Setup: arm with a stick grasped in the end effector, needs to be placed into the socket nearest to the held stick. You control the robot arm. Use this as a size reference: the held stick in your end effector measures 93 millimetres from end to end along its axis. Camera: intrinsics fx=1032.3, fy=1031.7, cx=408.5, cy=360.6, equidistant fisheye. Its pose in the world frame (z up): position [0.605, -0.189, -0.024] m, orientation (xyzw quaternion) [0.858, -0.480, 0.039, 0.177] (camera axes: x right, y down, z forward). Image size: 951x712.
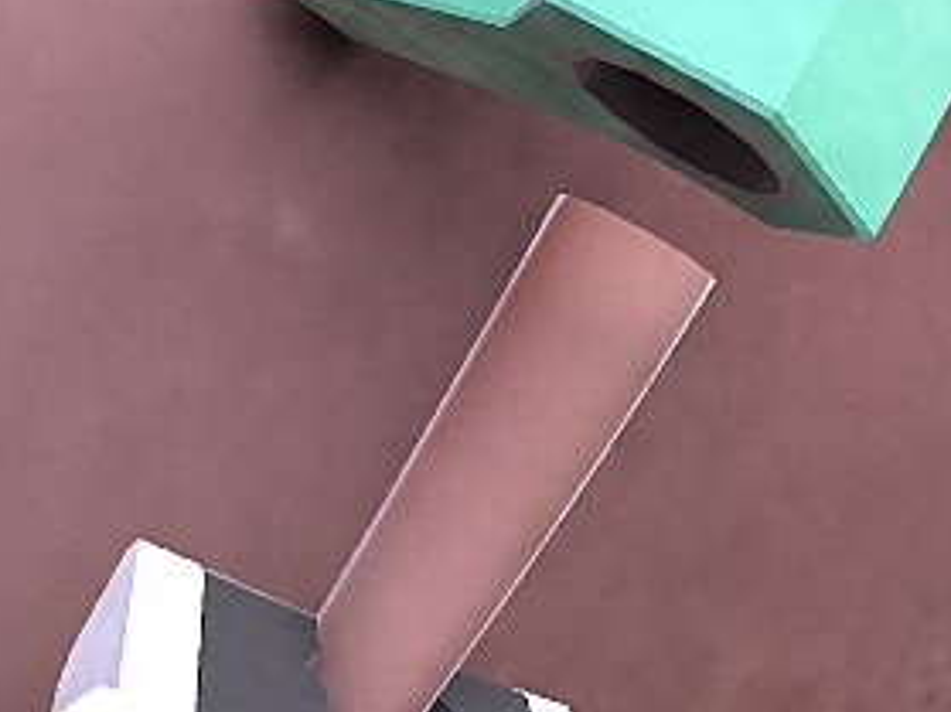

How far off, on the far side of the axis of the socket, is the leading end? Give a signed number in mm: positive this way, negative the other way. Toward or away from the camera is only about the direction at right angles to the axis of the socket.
-3
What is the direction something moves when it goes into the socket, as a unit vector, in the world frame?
[1.00, 0.00, 0.00]
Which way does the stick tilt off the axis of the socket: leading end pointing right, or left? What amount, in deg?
left, 4°
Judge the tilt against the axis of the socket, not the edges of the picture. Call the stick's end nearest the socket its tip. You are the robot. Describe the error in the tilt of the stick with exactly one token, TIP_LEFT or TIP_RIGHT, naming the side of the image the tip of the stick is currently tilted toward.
TIP_LEFT
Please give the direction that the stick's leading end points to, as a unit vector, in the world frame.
[1.00, 0.06, -0.02]
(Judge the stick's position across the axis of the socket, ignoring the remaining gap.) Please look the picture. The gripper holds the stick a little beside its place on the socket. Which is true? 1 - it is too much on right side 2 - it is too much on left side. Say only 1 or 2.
1
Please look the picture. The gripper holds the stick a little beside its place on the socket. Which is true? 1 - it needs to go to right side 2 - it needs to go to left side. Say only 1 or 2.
2
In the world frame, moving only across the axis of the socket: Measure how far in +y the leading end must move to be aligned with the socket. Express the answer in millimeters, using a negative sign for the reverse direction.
0
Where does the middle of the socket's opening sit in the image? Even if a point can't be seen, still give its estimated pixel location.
[675, 127]
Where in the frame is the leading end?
[637, 237]
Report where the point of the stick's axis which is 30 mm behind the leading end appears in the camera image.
[420, 615]
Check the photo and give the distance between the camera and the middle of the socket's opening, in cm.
7.4 cm
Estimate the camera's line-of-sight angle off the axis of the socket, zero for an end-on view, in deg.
77°
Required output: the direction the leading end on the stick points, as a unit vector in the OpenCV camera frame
[0.48, -0.87, -0.11]
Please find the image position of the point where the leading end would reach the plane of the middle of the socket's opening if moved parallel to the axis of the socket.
[702, 133]
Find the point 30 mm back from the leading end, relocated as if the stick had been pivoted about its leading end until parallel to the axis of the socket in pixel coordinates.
[397, 602]
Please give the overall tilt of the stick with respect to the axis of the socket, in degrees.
4°
